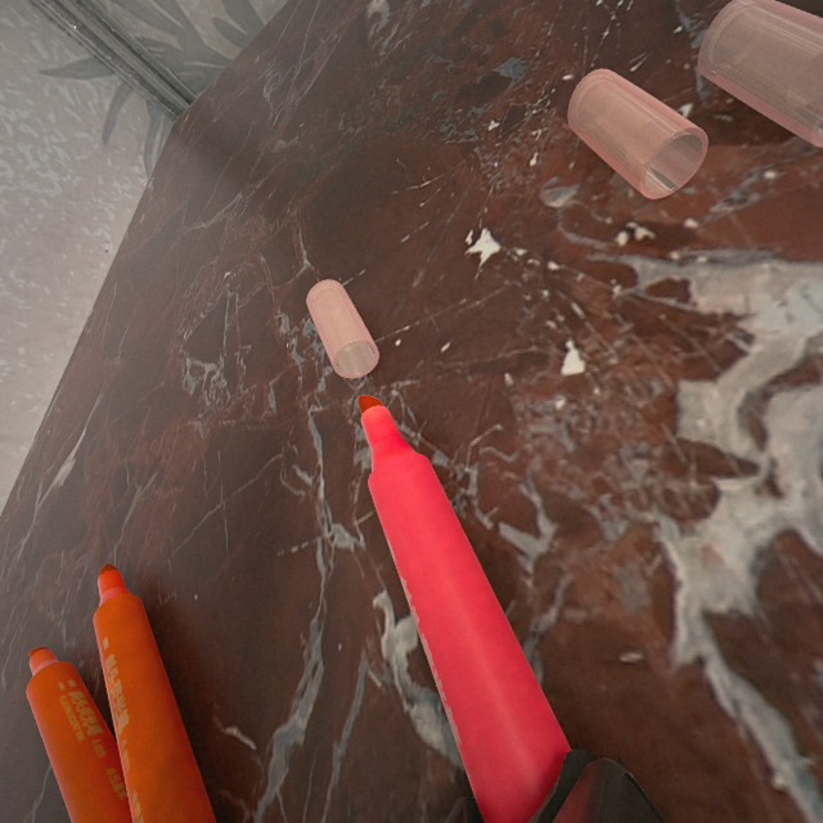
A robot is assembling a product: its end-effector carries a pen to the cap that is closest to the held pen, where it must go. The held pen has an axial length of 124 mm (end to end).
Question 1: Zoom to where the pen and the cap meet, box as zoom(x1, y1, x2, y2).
zoom(290, 280, 500, 490)
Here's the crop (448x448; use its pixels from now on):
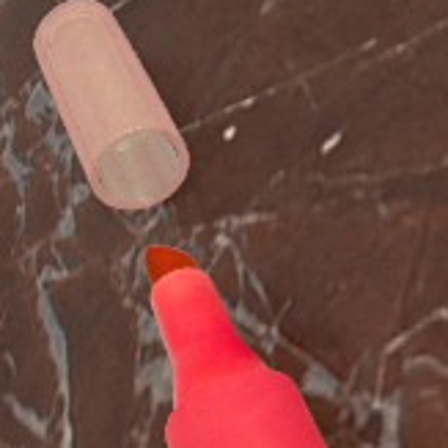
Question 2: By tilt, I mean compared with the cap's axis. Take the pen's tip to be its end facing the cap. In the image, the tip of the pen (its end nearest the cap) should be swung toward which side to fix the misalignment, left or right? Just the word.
left
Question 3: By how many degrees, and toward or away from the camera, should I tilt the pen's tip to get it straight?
2 degrees, toward the camera.
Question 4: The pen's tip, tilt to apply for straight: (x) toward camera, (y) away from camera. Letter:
x
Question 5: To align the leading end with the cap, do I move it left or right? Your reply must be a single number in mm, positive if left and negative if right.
-1.7
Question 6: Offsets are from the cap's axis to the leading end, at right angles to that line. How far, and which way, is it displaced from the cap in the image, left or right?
1.7 mm left
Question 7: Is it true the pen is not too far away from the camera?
Yes
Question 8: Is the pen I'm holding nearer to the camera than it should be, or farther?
It's nearer than it should be.
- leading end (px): (164, 252)
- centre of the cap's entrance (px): (140, 170)
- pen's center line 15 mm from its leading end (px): (200, 339)
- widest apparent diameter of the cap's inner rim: 81 px
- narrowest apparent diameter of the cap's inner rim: 61 px
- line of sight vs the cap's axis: 42°
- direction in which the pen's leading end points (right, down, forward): [-0.34, -0.67, 0.66]
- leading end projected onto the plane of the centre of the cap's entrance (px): (122, 160)
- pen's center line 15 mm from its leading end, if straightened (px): (205, 340)
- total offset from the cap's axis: 3.4 mm
